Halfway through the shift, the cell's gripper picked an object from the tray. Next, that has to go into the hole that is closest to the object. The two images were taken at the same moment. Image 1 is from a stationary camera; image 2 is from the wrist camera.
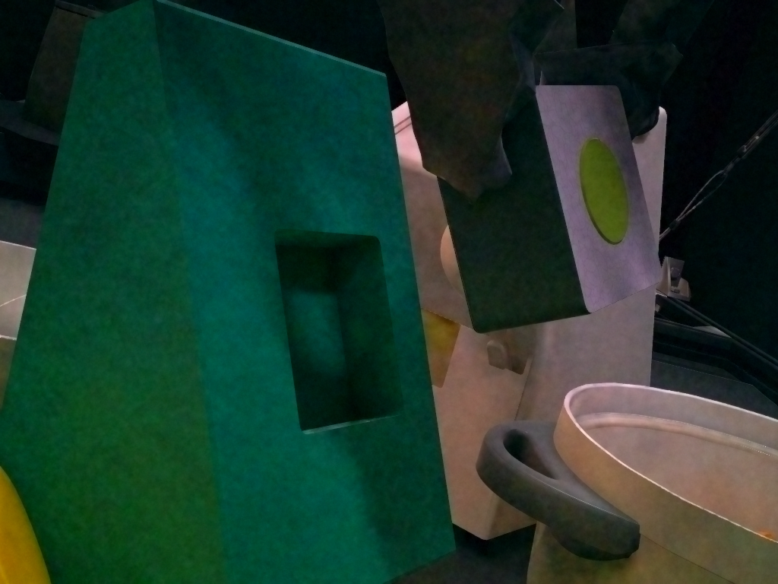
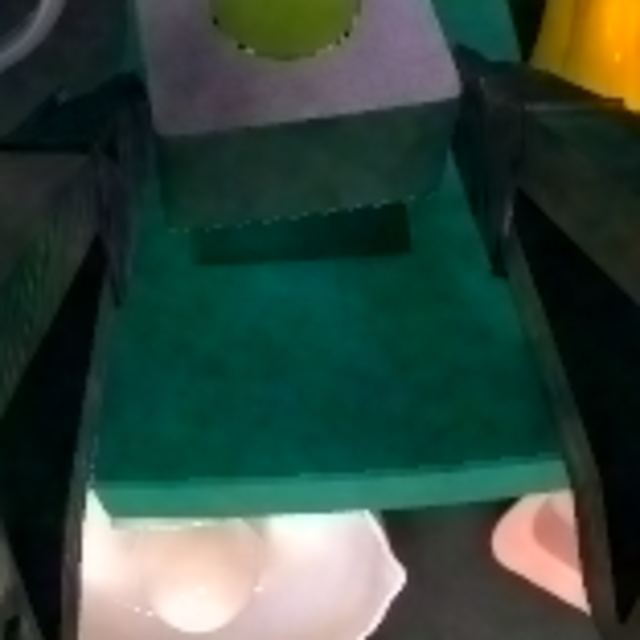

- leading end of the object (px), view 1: (497, 217)
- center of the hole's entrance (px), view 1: (343, 327)
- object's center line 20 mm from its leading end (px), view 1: (598, 192)
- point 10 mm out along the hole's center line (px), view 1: (386, 319)
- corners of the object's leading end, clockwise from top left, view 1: (420, 120), (518, 115), (561, 300), (472, 336)
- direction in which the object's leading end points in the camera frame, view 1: [-0.81, 0.18, 0.56]
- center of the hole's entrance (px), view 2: (299, 167)
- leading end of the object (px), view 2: (282, 108)
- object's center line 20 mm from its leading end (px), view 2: (284, 9)
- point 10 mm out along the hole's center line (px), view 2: (297, 132)
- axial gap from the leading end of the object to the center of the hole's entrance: 35.0 mm
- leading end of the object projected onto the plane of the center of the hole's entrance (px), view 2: (293, 240)
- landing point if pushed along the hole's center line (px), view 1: (337, 253)

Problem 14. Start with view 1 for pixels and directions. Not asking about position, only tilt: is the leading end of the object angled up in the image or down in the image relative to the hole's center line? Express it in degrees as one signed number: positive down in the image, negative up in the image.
1

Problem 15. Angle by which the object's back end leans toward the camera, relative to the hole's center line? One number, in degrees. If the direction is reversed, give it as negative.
4

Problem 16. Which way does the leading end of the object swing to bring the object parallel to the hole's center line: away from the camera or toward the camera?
toward

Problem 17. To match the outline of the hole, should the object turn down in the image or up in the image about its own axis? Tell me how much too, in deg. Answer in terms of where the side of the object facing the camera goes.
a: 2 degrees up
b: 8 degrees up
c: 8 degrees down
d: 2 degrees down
b

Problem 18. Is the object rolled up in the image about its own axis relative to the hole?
no

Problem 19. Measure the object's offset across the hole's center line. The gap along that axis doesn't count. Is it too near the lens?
No

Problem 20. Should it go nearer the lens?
Yes

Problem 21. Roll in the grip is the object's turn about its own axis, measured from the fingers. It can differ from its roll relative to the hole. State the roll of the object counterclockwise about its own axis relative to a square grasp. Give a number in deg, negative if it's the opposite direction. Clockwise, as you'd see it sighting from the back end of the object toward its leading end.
7

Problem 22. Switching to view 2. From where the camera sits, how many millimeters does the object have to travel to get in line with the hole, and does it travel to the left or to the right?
2.0 mm, to the right
